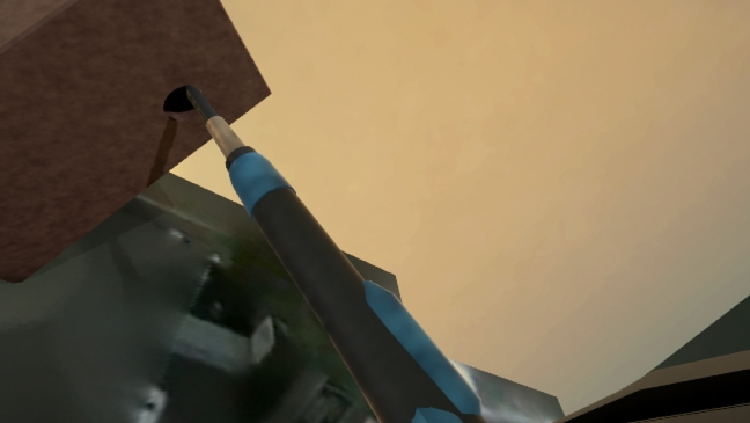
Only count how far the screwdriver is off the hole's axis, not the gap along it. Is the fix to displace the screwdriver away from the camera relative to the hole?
Yes
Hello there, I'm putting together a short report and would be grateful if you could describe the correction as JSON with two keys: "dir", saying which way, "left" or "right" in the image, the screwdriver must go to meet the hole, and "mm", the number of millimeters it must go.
{"dir": "left", "mm": 3.8}
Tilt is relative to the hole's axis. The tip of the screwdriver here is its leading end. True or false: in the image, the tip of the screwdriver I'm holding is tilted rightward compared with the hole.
True
